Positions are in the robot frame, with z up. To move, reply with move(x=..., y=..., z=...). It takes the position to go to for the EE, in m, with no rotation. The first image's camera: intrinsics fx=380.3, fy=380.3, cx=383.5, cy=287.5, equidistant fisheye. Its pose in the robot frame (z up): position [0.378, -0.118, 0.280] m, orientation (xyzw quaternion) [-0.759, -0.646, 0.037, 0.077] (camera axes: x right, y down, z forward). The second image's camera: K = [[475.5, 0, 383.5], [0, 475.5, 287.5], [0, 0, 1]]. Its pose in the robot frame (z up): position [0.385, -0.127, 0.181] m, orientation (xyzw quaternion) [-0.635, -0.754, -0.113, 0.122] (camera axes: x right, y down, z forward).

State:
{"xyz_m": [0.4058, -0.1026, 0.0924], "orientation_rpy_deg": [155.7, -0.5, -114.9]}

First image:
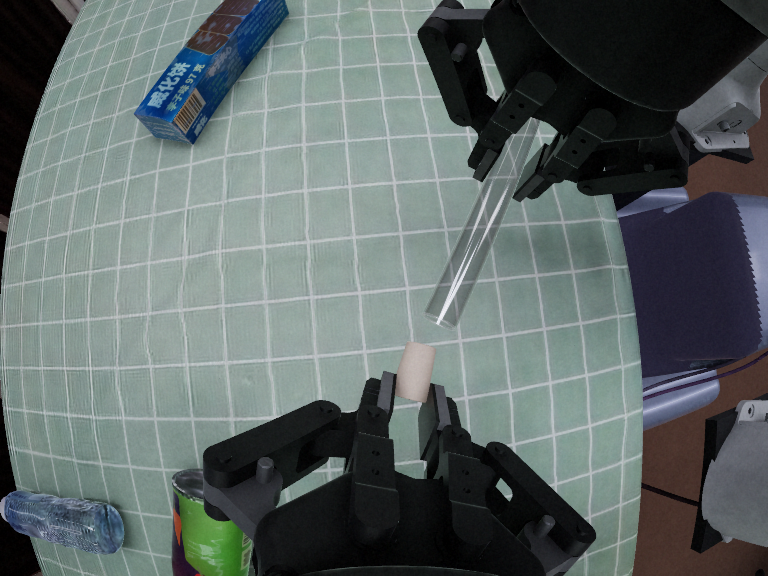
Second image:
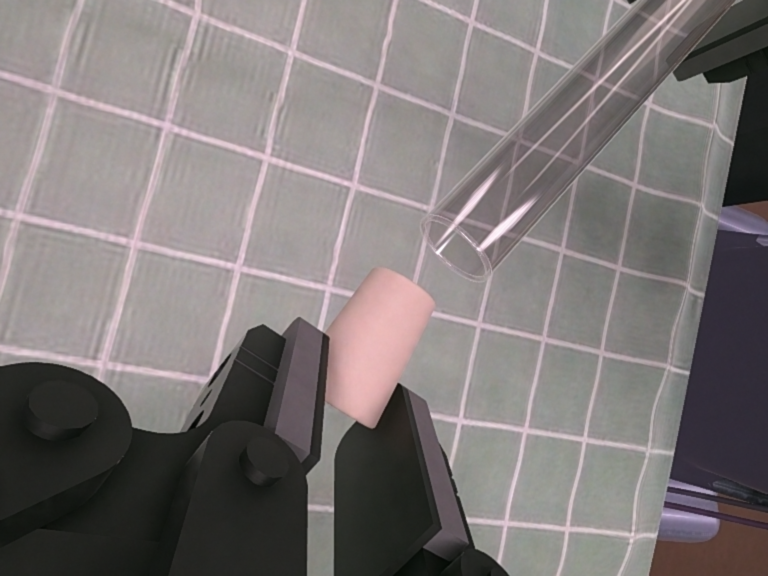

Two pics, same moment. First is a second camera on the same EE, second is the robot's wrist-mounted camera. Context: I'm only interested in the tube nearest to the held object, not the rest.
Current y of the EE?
-0.1026 m
